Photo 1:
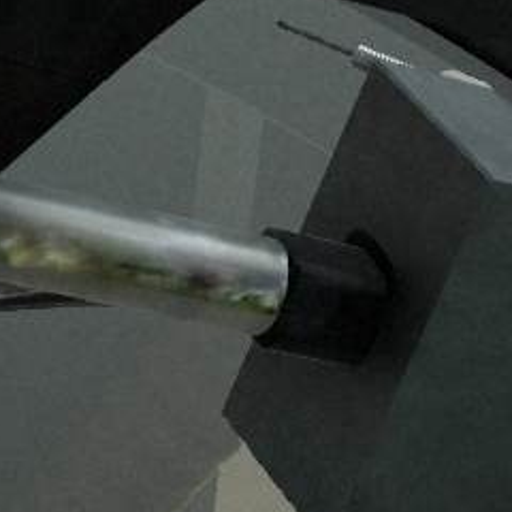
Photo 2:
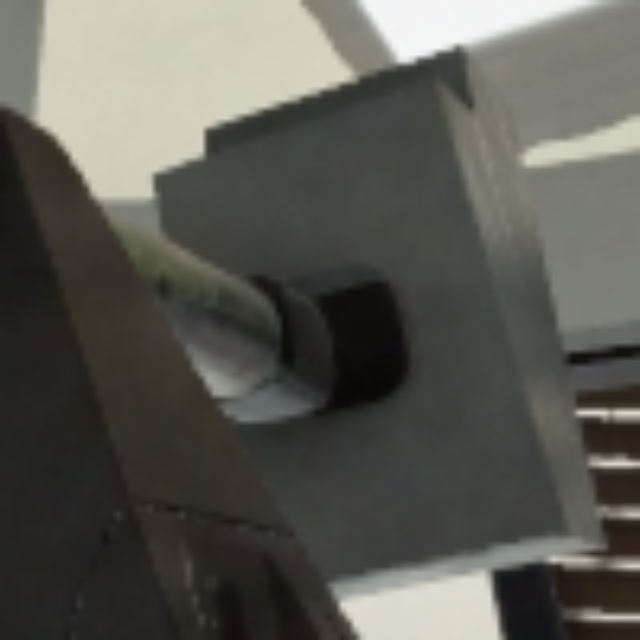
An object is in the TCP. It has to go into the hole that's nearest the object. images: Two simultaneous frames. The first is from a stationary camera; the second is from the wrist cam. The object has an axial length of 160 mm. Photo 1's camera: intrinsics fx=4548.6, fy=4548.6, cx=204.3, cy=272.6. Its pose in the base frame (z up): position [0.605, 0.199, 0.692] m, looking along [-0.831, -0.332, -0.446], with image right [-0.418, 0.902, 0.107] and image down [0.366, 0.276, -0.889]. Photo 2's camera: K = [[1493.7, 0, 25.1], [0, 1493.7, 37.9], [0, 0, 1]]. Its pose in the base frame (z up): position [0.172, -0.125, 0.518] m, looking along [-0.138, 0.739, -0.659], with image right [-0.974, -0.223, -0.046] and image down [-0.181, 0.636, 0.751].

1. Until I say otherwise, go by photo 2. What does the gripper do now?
Move the object 5 mm toward the top of the picture and 4 mm nearer to the camera. Then slide it straight in.
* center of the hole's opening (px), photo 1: (353, 301)
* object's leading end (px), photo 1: (360, 308)
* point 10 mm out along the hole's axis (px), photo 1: (288, 285)
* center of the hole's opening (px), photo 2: (330, 339)
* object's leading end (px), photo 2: (277, 361)
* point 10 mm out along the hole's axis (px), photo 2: (298, 325)
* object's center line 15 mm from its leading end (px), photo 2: (225, 338)
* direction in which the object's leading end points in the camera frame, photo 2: [0.52, 0.34, 0.78]
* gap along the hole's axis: 2 mm
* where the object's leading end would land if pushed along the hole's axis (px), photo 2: (285, 364)
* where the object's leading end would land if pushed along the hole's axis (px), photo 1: (375, 312)
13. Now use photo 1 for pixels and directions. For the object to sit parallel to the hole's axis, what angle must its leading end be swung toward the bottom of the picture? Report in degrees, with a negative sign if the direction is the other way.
1
